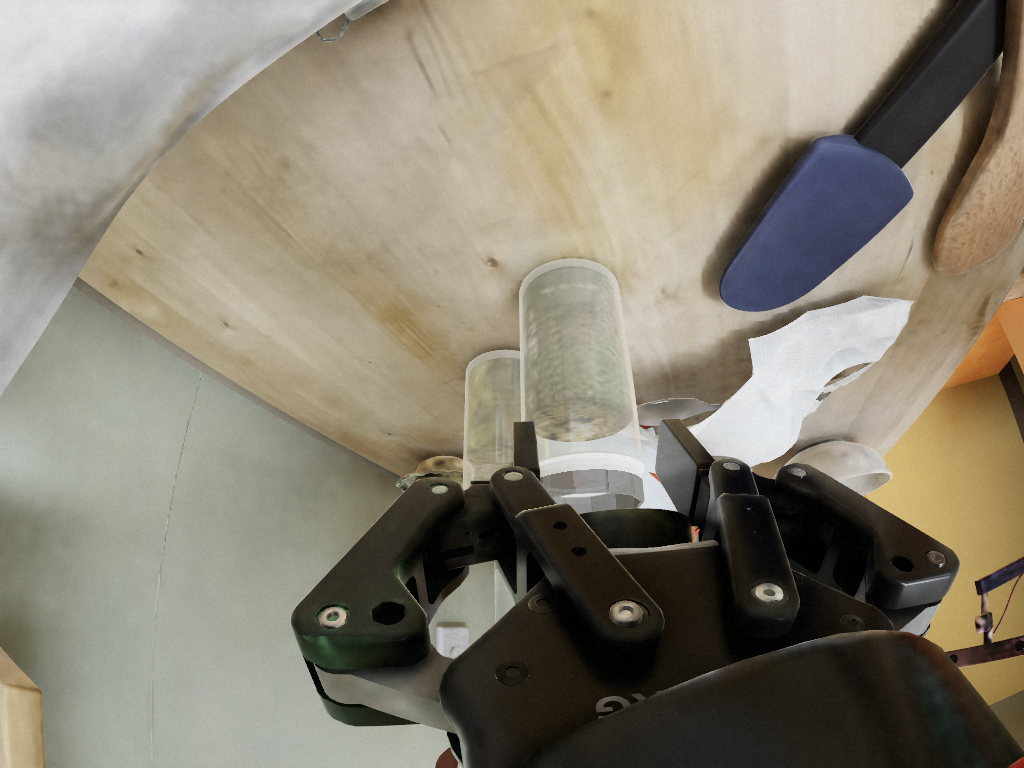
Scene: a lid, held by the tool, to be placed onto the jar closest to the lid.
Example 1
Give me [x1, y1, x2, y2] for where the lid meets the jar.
[460, 330, 760, 630]
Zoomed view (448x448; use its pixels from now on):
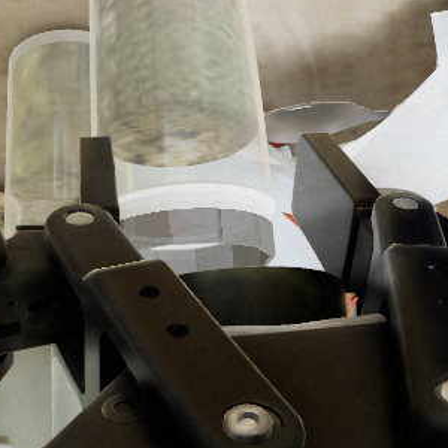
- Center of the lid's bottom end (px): (222, 302)
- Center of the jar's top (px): (186, 266)
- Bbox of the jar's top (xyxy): [99, 242, 273, 286]
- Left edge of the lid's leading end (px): (101, 311)
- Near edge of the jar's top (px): (182, 243)
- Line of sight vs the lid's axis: 76 degrees
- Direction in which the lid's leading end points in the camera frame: [-0.01, -0.85, 0.53]
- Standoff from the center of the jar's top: 15.4 mm
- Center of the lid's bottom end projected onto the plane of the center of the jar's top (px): (216, 232)
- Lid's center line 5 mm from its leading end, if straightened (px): (224, 326)
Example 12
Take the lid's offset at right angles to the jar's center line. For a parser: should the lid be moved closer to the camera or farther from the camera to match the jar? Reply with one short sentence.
It should be moved farther from the camera.
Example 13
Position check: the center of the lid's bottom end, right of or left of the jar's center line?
Right
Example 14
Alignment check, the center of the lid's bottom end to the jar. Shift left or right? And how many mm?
Left, 7.6 mm
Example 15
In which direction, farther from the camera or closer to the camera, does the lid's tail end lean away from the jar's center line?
Closer
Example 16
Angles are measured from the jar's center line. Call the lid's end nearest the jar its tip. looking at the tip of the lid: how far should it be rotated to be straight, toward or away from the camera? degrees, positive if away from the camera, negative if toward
-3°
